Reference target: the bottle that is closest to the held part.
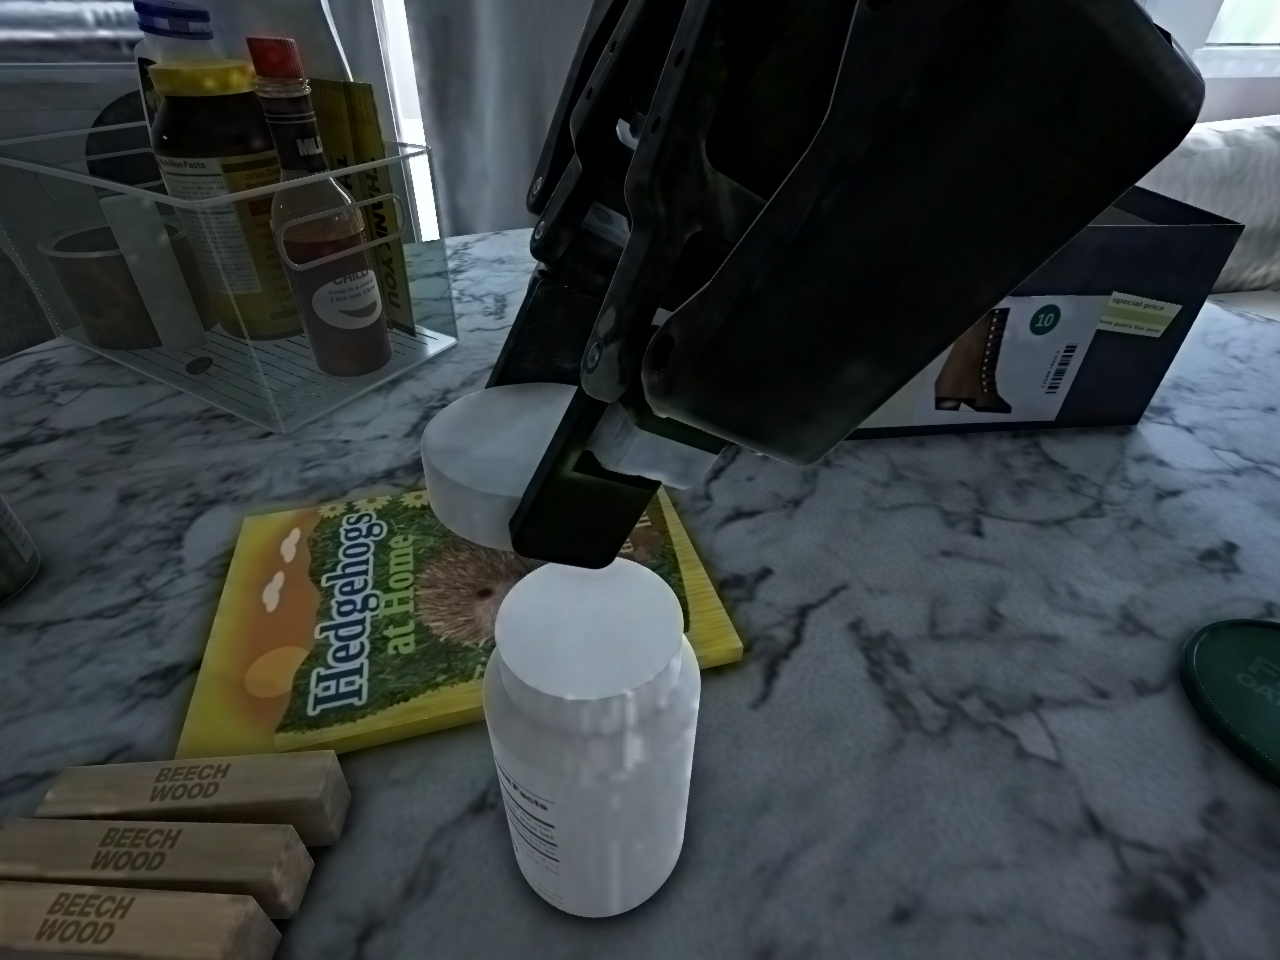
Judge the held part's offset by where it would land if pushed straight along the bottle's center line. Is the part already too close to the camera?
No

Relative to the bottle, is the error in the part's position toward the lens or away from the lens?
Away from the lens

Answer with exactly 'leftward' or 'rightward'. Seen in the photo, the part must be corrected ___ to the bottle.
rightward

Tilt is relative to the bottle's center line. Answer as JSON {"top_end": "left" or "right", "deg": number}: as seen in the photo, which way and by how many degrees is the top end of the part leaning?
{"top_end": "right", "deg": 3}

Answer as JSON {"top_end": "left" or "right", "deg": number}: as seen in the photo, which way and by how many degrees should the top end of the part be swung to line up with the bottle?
{"top_end": "left", "deg": 3}
